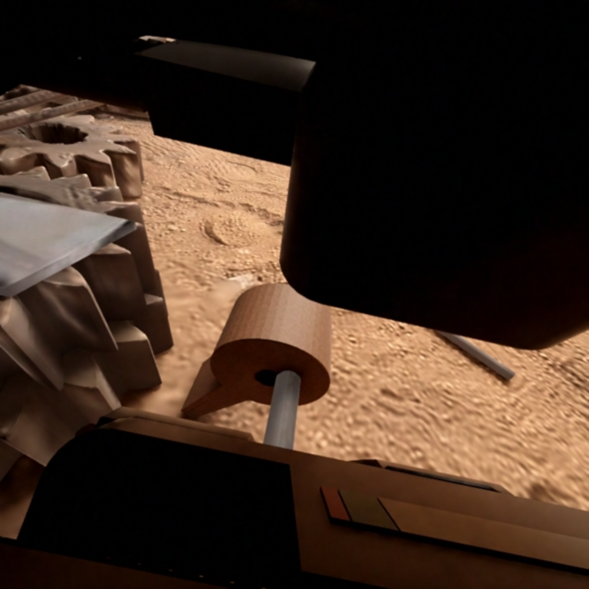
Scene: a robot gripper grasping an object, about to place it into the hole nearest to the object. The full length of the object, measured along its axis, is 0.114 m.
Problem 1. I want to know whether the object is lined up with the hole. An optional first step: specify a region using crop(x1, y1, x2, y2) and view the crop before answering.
crop(200, 340, 350, 490)
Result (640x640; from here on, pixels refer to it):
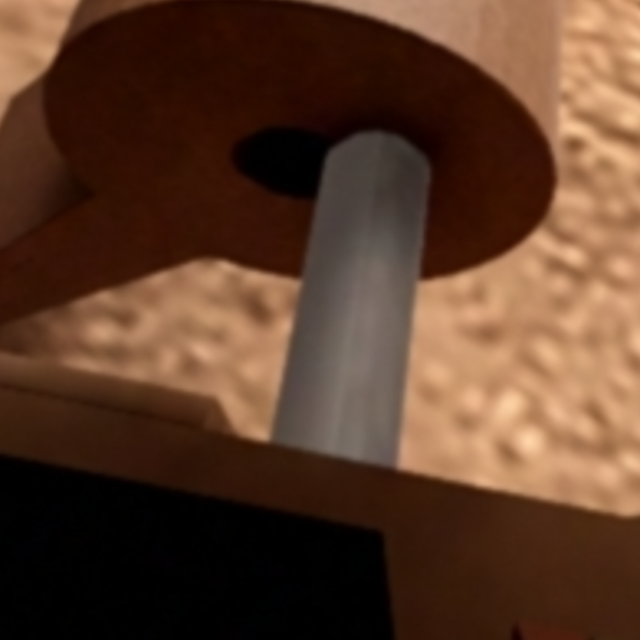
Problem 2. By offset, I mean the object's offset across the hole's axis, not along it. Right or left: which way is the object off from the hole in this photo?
It's off to the right.
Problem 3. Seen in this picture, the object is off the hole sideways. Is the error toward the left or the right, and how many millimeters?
Toward the right, 9.8 mm
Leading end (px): [377, 166]
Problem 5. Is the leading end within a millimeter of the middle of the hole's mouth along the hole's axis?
Yes
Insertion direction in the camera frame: [0.13, -0.66, 0.74]
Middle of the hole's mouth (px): [295, 164]
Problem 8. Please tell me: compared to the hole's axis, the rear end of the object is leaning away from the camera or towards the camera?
Towards
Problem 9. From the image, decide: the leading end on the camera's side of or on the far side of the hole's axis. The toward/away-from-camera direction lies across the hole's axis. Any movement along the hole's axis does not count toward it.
Camera's side
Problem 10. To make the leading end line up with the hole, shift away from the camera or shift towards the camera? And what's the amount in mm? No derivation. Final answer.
Away, 4.9 mm
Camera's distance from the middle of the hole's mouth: 14.4 cm
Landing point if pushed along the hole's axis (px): [378, 159]
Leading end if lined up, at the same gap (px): [293, 171]
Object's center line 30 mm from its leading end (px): [338, 418]
